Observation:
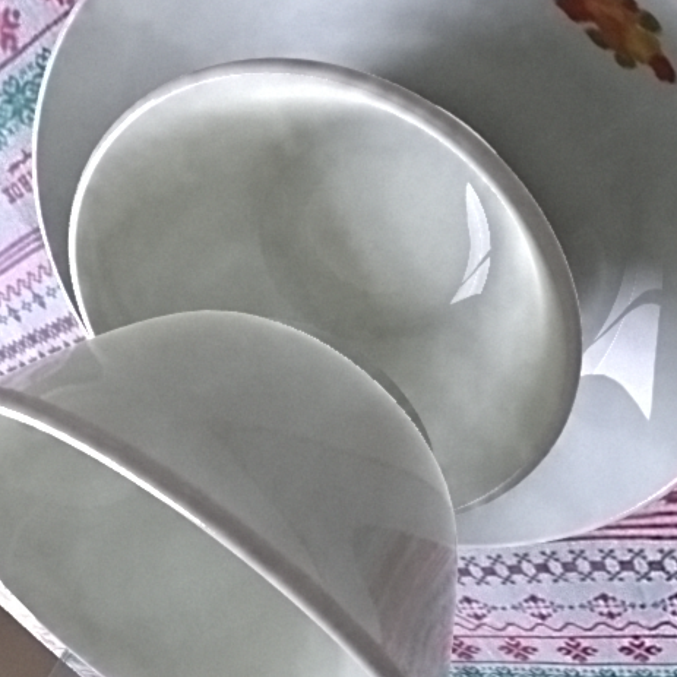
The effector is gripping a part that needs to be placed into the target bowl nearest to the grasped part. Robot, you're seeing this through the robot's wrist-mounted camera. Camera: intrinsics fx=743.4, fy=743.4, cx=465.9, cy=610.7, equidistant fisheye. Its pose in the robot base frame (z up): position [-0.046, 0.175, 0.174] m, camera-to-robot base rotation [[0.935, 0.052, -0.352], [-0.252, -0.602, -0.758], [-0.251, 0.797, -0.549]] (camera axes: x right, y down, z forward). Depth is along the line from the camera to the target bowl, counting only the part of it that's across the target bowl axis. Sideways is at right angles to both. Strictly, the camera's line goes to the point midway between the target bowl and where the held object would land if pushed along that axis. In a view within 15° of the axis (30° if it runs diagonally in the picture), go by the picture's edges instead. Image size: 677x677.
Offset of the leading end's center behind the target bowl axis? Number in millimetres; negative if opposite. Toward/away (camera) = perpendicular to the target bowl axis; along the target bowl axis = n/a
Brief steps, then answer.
Leading end at (314, 429), target bowl at (293, 334)
Gap along the axis ≈ 7.1 mm
Pushed straight in, it lands at (327, 407)
Its miss has a component of 43.5 px away from the viewer
Scale that way ≈ 3.58 px/mm
Offset = 43.5 / 3.58 = 12.2 mm
Final answer: +12.2
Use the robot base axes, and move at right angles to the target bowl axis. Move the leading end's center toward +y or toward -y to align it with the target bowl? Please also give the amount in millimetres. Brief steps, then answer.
Move to the right ≈ -13.7 mm, along [0.65, -0.76, 0.00]
Move away from the viewer ≈ -12.2 mm, along [-0.76, -0.65, 0.00]
y: -13.7 × -0.76 + -12.2 × -0.65 = 18.3 mm
Final answer: 18.3 mm +y
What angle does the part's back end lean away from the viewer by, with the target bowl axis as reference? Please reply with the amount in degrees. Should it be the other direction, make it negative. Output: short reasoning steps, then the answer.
If it were straight, the part would be seen about 49° from end-on
It's seen about 55° from end-on
Its back end leans 55 - 49 = 6° away from the viewer, so its leading end points toward the viewer
Final answer: +6
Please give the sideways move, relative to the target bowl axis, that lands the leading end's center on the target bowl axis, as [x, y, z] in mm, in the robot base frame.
[0.2, 18.3, 0.0]
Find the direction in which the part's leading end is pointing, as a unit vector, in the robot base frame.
[0.17, -0.01, -0.99]
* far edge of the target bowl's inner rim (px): (217, 468)
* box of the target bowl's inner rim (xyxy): [77, 78, 559, 514]
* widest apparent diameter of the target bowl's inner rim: 513 px
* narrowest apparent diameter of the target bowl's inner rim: 398 px
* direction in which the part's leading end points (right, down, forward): [0.41, -0.77, 0.49]
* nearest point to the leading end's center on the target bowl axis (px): (278, 355)
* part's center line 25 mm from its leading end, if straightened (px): (262, 521)
